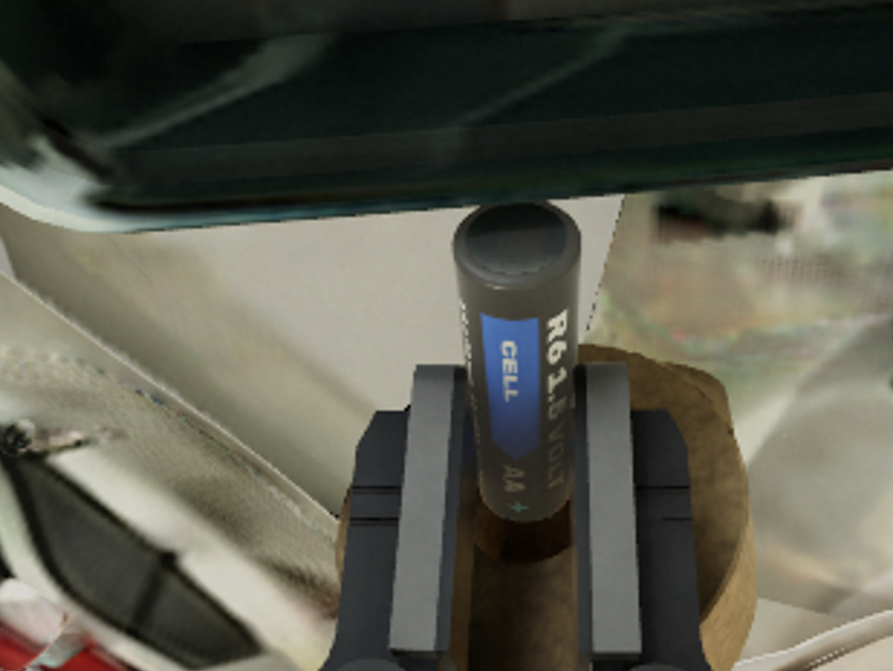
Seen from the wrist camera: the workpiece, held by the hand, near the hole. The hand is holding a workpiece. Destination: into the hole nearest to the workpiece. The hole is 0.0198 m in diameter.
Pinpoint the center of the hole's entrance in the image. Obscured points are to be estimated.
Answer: (529, 505)
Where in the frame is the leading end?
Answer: (525, 487)
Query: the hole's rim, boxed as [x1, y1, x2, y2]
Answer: [466, 450, 594, 563]
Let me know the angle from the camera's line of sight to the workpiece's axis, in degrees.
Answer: 33
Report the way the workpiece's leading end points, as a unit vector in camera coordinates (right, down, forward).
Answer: [0.07, 0.54, 0.84]
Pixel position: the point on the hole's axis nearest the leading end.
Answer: (526, 500)
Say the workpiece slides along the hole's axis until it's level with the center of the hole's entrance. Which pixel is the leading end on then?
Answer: (527, 492)
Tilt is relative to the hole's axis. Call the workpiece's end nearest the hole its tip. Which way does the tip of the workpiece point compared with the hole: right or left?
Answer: Left
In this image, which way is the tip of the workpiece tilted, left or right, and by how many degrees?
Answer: Left, 12 degrees
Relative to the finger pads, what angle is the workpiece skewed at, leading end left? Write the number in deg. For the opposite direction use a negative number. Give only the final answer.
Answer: 0
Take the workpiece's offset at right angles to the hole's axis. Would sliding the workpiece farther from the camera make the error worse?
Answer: Yes
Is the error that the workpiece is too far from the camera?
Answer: Yes
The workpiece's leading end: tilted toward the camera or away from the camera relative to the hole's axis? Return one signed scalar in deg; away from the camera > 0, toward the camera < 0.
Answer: 5
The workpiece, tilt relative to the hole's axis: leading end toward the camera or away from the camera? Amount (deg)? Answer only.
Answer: 5 deg away
